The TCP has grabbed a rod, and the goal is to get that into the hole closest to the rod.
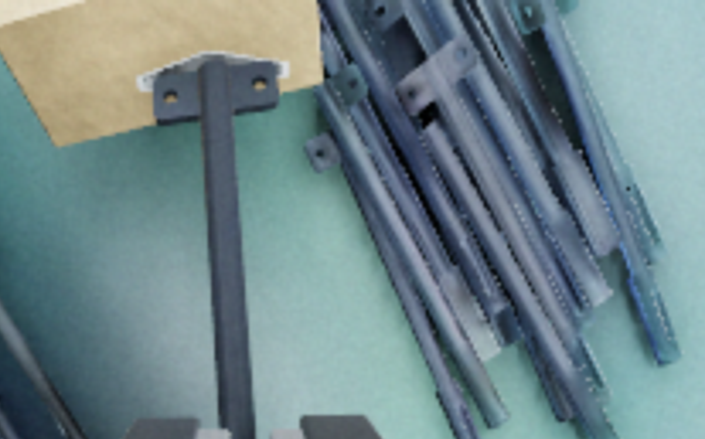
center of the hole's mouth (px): (211, 73)
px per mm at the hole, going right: 6.6
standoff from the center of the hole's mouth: 3.6 mm
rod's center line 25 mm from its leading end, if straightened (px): (223, 219)
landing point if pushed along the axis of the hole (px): (211, 49)
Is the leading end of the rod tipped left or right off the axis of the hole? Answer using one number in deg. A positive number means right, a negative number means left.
0
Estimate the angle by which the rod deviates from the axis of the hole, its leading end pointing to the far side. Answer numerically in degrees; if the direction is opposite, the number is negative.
-1
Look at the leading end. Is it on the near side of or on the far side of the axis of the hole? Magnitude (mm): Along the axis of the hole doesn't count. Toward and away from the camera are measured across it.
3.6 mm to the near side
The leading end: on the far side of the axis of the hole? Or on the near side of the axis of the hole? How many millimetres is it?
3.6 mm to the near side
